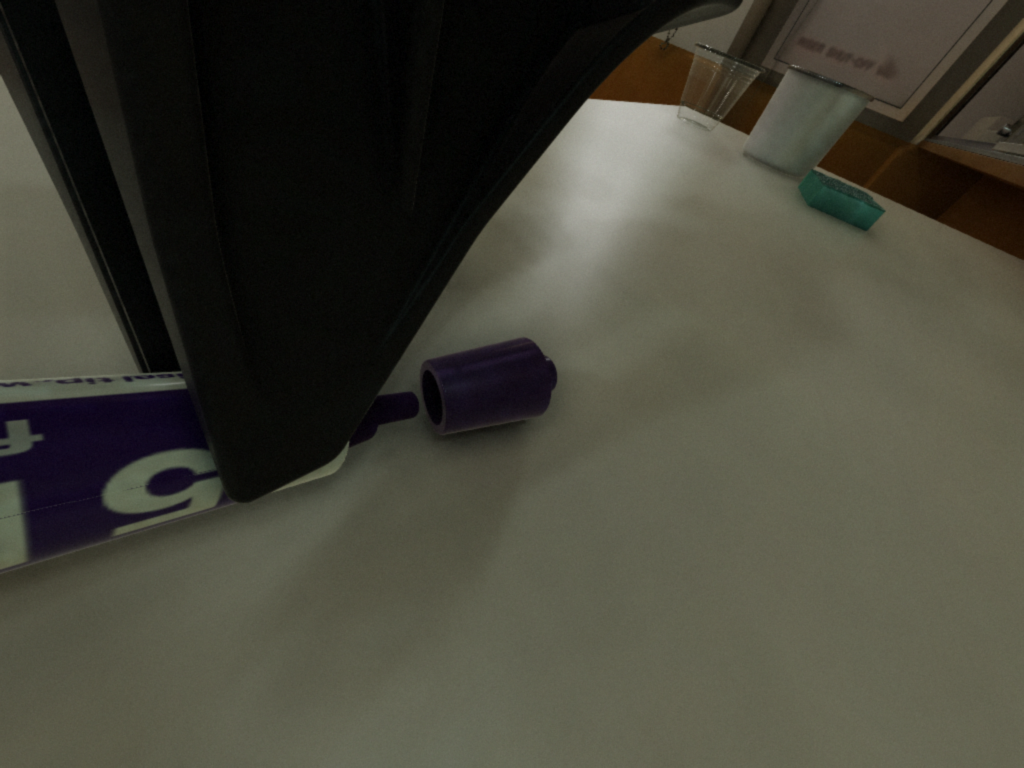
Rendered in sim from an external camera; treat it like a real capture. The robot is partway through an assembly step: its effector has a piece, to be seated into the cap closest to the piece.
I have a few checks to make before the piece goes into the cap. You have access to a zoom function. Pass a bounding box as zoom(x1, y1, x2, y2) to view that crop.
zoom(330, 350, 460, 480)
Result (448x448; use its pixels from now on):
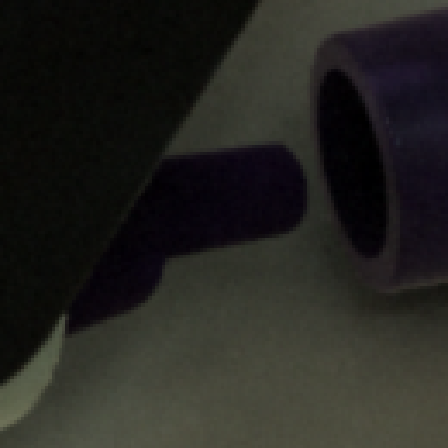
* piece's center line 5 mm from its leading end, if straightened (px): [212, 203]
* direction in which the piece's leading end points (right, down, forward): [0.57, -0.09, 0.82]
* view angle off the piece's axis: 49°
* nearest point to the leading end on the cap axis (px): [290, 177]
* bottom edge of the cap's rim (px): [371, 259]
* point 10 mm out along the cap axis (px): [174, 201]
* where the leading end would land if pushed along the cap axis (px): [366, 170]
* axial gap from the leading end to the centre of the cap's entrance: 0.0035 m
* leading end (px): [304, 183]
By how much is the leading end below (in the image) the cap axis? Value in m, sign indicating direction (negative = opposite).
0.0005
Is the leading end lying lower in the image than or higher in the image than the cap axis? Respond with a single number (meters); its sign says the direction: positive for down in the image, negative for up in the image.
0.0005
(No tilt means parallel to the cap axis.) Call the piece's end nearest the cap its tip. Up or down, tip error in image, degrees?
Down 2°
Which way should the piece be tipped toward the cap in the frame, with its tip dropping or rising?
rising
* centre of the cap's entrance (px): [351, 164]
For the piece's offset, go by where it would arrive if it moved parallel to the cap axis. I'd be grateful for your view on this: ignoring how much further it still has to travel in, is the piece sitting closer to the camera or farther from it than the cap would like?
closer
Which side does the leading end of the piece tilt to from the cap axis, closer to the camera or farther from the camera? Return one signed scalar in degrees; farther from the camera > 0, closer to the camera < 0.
26
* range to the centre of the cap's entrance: 7.8 cm
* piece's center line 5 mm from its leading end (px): [230, 196]
